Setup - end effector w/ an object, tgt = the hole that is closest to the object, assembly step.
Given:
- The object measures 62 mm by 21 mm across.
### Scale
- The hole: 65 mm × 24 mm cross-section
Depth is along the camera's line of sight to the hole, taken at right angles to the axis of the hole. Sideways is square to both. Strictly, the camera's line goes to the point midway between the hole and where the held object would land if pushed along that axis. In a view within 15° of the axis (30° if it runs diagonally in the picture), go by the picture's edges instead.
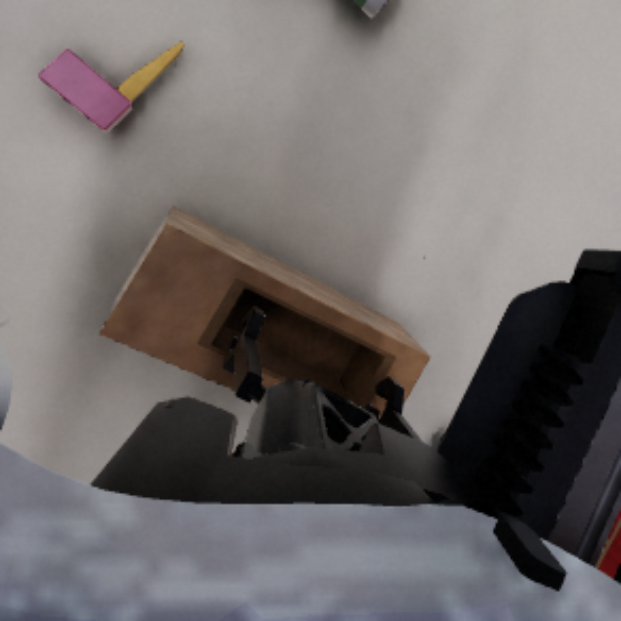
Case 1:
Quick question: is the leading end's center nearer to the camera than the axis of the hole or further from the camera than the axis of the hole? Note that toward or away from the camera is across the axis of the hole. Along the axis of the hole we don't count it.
further
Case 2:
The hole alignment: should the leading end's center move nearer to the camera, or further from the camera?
nearer
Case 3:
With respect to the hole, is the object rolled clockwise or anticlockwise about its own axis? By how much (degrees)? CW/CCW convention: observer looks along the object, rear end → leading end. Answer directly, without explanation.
0 deg
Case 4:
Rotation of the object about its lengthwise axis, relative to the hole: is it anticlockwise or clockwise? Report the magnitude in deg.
0 deg
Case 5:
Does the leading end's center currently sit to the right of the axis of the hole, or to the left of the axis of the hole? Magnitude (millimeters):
1 mm right
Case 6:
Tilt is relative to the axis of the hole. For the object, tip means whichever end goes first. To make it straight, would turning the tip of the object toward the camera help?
Yes
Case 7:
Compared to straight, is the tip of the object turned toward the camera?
No
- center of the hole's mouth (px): [302, 350]
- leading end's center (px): [310, 365]
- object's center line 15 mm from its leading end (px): [317, 379]
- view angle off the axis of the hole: 28 deg
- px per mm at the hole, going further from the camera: 2.4
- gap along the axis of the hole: 6 mm
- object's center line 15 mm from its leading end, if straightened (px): [319, 385]
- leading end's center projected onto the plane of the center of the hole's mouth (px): [307, 357]
